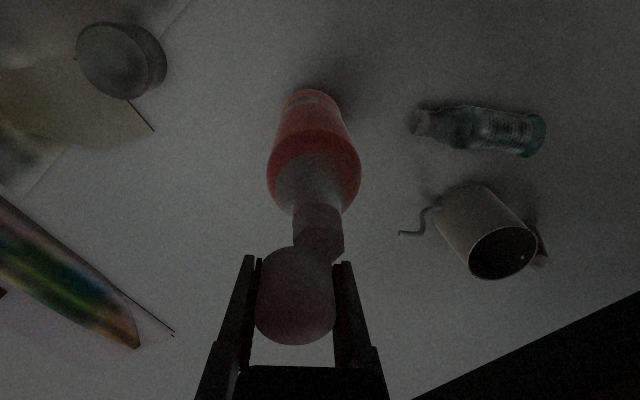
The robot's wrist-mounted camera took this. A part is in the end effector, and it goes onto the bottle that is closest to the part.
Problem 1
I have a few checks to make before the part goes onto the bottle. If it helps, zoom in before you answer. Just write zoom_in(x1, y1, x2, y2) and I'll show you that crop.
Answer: zoom_in(230, 180, 390, 340)
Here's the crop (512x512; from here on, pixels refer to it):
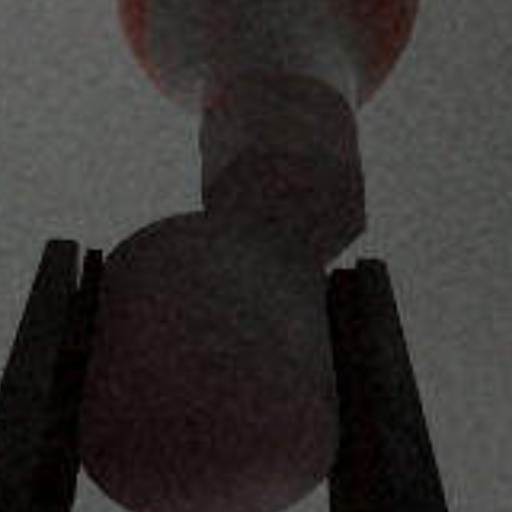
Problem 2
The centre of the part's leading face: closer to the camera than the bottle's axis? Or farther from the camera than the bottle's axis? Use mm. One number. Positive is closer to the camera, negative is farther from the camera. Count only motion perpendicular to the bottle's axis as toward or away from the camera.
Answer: -5
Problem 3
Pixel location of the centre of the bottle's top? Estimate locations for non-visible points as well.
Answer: [285, 210]
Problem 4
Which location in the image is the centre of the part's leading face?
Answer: [212, 307]
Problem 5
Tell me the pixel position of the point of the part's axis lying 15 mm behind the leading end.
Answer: [210, 396]
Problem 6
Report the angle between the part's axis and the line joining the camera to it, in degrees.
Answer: 43
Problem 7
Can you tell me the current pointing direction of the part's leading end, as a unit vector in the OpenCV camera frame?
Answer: [-0.05, -0.48, 0.87]
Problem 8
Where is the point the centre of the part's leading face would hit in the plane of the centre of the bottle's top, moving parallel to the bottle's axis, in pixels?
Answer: [213, 240]
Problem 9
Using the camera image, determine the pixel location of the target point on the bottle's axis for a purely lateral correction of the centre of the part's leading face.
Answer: [290, 275]
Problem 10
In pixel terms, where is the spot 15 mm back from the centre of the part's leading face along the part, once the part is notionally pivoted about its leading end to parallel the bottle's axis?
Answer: [211, 397]
